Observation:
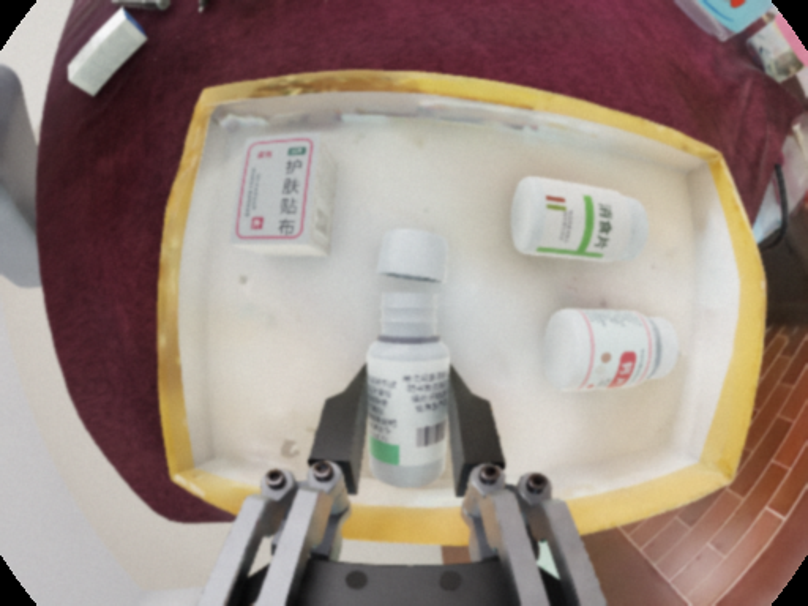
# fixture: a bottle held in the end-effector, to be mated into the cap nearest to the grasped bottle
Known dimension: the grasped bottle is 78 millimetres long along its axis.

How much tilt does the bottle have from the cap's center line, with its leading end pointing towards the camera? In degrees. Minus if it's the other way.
-1

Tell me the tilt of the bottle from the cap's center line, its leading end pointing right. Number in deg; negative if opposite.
-7

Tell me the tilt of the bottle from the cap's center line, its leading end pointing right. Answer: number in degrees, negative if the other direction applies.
-7

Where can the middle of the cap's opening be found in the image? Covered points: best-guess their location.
(411, 277)

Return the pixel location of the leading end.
(408, 293)

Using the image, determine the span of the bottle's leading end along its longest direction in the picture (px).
53 px

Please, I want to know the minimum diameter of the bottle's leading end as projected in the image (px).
1 px

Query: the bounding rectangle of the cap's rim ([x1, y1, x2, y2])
[379, 272, 442, 282]

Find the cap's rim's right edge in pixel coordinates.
(442, 282)

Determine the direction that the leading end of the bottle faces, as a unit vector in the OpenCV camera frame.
[0.01, -1.00, 0.00]

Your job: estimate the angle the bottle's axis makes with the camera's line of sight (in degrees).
89 deg

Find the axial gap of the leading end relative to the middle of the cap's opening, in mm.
6.5 mm

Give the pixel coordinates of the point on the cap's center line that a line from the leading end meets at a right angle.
(408, 293)

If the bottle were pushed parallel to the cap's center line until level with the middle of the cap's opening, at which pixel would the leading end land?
(411, 277)
